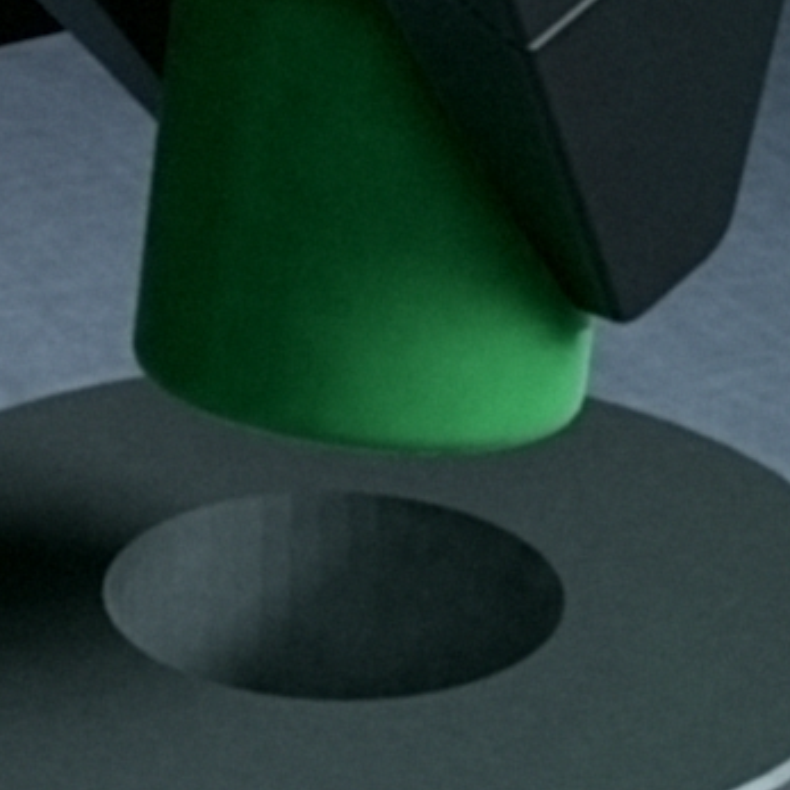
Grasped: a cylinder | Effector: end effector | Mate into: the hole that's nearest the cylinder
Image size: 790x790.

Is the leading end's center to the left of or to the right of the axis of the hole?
right
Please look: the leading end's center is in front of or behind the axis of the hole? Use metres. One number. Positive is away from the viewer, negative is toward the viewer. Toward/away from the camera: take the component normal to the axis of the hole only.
-0.0025
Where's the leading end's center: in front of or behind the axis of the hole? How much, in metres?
in front, 0.0025 m
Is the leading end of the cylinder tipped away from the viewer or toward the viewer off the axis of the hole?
toward
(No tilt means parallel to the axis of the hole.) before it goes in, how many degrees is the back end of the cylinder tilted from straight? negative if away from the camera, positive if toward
-8°
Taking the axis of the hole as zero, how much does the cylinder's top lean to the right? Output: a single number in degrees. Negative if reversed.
6
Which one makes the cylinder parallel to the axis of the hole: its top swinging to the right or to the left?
left
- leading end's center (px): x=354, y=386
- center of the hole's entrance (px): x=333, y=592
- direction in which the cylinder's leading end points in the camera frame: [-0.08, 0.94, 0.32]
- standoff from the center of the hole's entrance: 0.0159 m
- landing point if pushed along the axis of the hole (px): x=348, y=610
